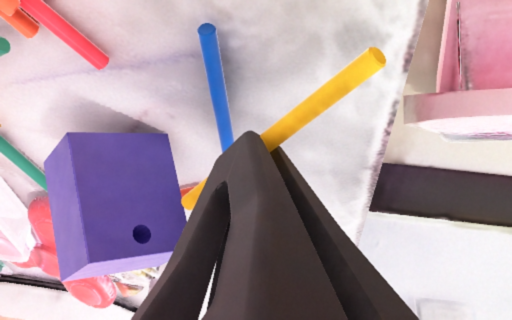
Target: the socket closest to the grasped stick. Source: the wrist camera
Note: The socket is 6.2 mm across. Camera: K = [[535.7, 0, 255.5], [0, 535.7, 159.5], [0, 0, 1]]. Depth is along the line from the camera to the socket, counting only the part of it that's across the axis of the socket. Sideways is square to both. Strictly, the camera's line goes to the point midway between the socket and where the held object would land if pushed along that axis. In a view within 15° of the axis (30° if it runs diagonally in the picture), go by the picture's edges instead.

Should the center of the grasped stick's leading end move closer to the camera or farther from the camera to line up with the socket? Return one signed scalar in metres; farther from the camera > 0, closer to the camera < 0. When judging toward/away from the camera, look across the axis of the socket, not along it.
-0.008
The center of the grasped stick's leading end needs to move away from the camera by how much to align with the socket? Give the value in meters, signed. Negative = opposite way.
-0.008
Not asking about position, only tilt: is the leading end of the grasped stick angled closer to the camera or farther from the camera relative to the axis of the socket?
Closer
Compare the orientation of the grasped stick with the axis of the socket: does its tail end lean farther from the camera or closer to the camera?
Farther
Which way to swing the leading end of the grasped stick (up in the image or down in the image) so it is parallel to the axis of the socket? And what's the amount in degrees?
Up, 3°
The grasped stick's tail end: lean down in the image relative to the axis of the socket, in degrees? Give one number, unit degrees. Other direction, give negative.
-3
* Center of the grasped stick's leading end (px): (187, 203)
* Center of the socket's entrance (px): (141, 234)
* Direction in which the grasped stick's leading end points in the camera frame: [-0.59, 0.44, 0.68]
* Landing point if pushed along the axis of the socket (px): (159, 221)
